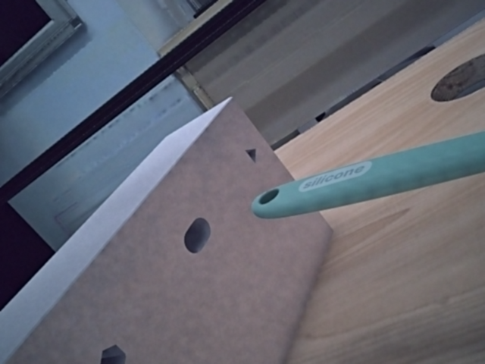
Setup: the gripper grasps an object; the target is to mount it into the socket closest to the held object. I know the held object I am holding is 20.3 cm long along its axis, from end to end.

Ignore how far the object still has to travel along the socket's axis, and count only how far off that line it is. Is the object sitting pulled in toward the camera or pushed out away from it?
Pushed out away from the camera, 1.8 mm.

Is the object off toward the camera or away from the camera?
away from the camera

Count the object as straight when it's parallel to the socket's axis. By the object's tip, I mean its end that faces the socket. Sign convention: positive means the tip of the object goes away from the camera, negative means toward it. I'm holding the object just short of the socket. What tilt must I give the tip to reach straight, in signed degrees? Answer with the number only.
2

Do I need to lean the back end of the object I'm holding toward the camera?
Yes.

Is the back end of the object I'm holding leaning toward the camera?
No.

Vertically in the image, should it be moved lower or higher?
Lower

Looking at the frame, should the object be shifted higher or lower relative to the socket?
Lower

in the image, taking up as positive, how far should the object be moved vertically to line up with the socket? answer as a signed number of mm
-1.9 mm

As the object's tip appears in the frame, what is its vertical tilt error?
Tip tilted up

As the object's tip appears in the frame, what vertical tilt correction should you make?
Tip tilted down
